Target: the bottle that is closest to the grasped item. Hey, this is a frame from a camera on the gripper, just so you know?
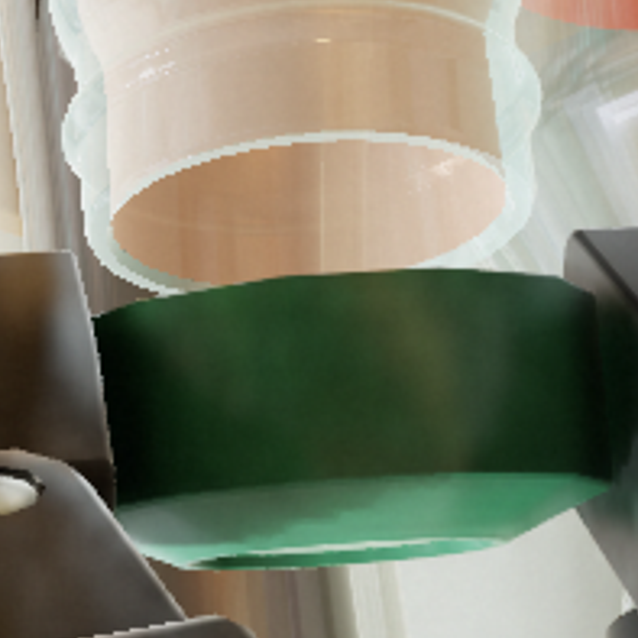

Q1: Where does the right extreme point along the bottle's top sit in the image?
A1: (538, 207)

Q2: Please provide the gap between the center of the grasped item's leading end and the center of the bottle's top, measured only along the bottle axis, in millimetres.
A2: 7.9

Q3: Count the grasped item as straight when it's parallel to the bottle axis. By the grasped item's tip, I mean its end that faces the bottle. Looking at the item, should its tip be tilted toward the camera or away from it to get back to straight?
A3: away

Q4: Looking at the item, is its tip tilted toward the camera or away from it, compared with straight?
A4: toward

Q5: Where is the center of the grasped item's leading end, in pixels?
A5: (318, 324)

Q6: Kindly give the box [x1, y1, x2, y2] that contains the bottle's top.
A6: [85, 131, 536, 307]

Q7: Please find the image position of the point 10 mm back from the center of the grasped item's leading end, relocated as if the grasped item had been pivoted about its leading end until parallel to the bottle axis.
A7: (329, 449)

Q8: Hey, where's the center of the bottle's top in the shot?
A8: (307, 228)

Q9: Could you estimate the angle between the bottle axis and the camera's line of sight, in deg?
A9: 67

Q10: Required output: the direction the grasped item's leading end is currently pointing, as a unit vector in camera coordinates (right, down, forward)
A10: [-0.06, -0.97, 0.23]

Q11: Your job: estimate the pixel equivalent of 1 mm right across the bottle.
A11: 13.0

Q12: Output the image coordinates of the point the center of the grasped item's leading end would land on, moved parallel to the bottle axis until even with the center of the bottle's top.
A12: (309, 229)

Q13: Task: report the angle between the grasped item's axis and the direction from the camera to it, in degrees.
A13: 80
